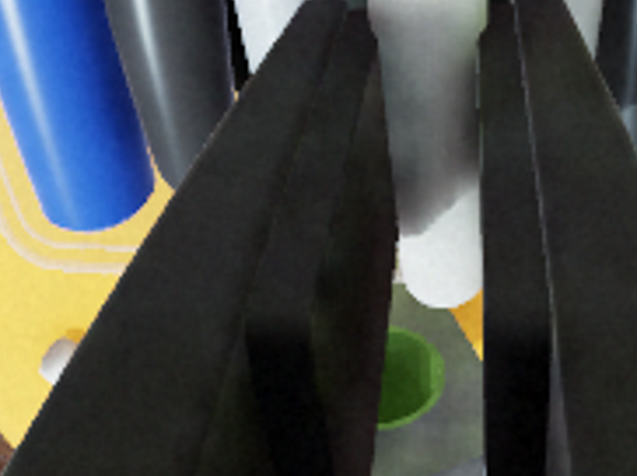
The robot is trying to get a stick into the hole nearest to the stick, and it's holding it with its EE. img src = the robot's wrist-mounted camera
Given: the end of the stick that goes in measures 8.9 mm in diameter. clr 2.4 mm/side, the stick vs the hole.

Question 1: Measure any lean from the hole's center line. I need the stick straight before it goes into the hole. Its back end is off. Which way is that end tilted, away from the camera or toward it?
Toward the camera.
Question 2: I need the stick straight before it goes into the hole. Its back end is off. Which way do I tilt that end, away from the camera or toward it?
Away from the camera.
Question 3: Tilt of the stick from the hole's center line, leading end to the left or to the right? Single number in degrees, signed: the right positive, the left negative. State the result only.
1
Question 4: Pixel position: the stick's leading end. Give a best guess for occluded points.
(445, 279)
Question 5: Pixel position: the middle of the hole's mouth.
(377, 375)
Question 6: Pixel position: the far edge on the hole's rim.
(375, 330)
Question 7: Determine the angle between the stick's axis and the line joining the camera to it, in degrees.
39
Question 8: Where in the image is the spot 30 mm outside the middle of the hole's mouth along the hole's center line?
(352, 166)
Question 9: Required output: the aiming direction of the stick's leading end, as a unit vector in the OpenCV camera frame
[0.03, 0.78, 0.63]
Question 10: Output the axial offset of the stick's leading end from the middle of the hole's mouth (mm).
15
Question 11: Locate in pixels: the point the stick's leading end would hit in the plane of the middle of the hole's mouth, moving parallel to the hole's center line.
(449, 373)
